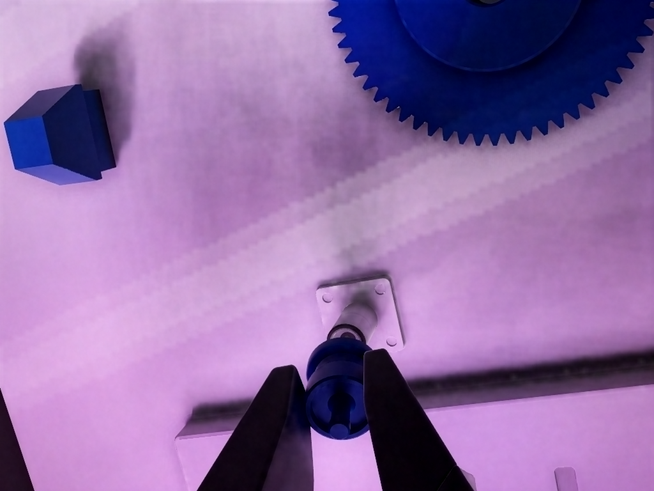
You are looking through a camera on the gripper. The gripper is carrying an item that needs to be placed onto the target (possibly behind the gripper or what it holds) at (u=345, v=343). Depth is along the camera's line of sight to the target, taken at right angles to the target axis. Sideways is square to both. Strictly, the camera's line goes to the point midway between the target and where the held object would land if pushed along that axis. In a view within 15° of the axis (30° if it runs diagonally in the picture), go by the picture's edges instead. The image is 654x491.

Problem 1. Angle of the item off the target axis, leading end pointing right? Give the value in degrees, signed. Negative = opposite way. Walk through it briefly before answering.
Leading end at (343, 368)
20 mm back along its center line: (340, 424)
If it were straight, that would be at (320, 413)
The difference has a component of 22.6 px right
At about 5.78 px/mm, that's 22.6 / 5.78 = 3.9 mm
Its rear end leans asin(3.9 / 20) = 11° that way, so its leading end points left
Final answer: -11

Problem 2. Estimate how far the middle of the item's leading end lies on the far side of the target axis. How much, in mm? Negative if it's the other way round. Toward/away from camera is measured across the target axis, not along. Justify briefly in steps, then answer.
Leading end at (343, 368), target at (345, 343)
Gap along the axis ≈ 8.1 mm
Pushed straight on, it lands at (352, 353)
Its miss has a component of 5.0 px away from the camera
Scale that way ≈ 4.38 px/mm
Offset = 5.0 / 4.38 = 1.1 mm
Final answer: +1.1

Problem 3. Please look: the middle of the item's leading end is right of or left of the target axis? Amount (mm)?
right, 2.0 mm

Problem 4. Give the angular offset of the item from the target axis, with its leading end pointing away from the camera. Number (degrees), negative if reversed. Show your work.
Leading end at (343, 368)
20 mm back along its center line: (340, 424)
If it were straight, that would be at (320, 413)
The difference has a component of 0.6 px away from the camera
At about 5.08 px/mm, that's 0.6 / 5.08 = 0.1 mm
Its rear end leans asin(0.1 / 20) = 0° that way
Final answer: 0

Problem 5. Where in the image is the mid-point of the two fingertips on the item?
(332, 378)

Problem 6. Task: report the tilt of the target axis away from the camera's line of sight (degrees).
25 degrees

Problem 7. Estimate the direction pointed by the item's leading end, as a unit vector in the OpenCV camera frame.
[0.06, -0.34, 0.94]
